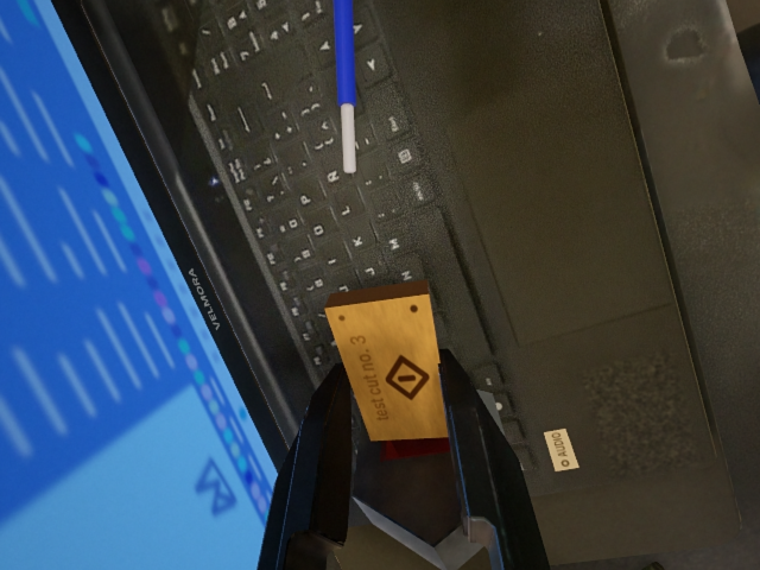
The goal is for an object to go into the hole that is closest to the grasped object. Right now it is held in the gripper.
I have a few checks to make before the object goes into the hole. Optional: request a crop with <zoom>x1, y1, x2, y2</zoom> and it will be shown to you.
<zoom>270, 270, 490, 490</zoom>
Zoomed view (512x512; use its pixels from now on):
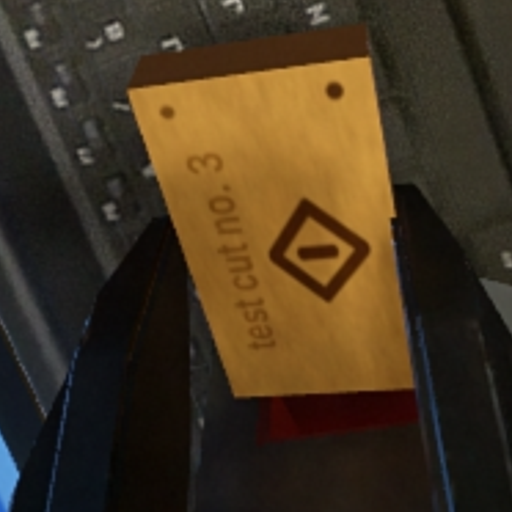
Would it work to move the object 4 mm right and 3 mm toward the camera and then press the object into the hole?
Not yet. Swing the object's rear end 7 degrees left, pivoting on its leading end. Then make that move, and slide it straight in.
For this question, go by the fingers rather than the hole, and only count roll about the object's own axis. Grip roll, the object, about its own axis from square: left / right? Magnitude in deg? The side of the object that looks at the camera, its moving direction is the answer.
left, 1 degree
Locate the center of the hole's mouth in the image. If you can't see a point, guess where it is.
(362, 396)
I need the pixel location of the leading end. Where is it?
(327, 370)
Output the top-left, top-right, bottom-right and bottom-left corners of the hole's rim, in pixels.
(272, 381), (455, 353), (466, 412), (269, 439)
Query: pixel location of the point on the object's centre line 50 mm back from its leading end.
(273, 158)
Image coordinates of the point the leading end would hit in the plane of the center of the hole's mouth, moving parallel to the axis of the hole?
(338, 394)
